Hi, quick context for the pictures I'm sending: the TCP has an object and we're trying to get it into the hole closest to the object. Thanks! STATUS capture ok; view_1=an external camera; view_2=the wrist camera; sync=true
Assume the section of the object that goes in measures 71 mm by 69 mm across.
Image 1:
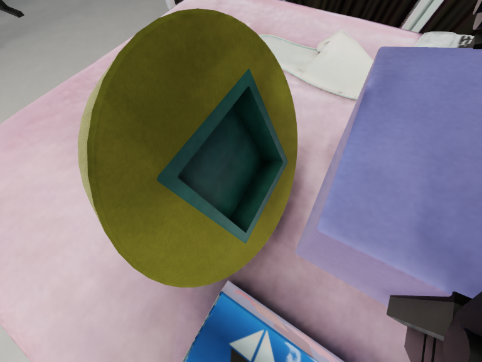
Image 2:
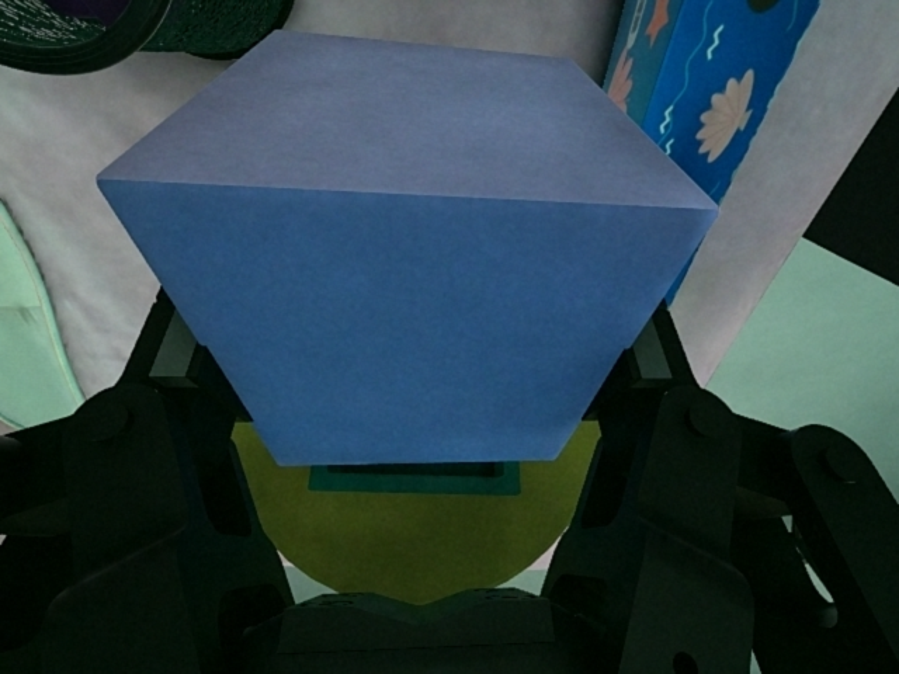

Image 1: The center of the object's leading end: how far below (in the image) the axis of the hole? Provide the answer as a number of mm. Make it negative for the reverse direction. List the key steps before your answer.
Leading end at (324, 176), hole at (247, 167)
Gap along the axis ≈ 49.6 mm
Pushed straight in, it lands at (244, 164)
Its miss has a component of 1.9 px up in the image
Scale that way ≈ 1.5 px/mm
Offset = 1.9 / 1.5 = 1.3 mm
Answer: -1.3
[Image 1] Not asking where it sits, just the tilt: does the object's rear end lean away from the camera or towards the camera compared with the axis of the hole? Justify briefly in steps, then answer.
If it were straight, the object would be seen about 76° from end-on
It's seen about 91° from end-on
Its rear end leans 91 - 76 = 15° away from the camera, so its leading end points towards the camera
Answer: Away
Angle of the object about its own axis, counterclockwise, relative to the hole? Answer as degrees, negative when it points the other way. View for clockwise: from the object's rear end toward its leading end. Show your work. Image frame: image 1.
Across its leading end, its midline runs from (298, 246) to (344, 123)
Matched to the hole, that would run from (298, 246) to (343, 126)
So it's rolled about 3° counterclockwise
Answer: 3
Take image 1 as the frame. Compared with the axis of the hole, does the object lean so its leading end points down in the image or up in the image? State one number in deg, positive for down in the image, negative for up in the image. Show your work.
Leading end at (324, 176)
30 mm back along its center line: (407, 201)
If it were straight, that would be at (418, 190)
The difference has a component of 13.1 px down in the image
At about 2.77 px/mm, that's 13.1 / 2.77 = 4.7 mm
Its rear end leans asin(4.7 / 30) = 9° that way, so its leading end points up in the image
Answer: -9
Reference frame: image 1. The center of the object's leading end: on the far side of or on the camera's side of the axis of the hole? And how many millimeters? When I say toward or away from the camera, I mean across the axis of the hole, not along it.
3.6 mm to the camera's side
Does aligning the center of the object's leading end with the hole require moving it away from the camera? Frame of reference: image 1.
Yes
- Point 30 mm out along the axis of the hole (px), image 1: (288, 173)
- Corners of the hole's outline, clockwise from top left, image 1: (249, 85), (283, 162), (246, 233), (176, 176)
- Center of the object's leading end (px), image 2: (420, 353)
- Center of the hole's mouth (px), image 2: (420, 386)
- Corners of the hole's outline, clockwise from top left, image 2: (349, 308), (498, 315), (504, 477), (326, 472)
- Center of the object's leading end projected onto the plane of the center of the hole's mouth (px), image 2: (422, 395)
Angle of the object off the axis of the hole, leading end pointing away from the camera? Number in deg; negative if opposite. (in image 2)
-18
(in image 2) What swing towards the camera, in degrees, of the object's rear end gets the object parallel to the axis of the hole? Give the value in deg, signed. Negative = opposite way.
18
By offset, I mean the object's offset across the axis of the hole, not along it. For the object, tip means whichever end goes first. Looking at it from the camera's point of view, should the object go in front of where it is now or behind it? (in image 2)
behind
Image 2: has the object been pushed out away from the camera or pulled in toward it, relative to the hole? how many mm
pulled in toward the camera, 3.8 mm
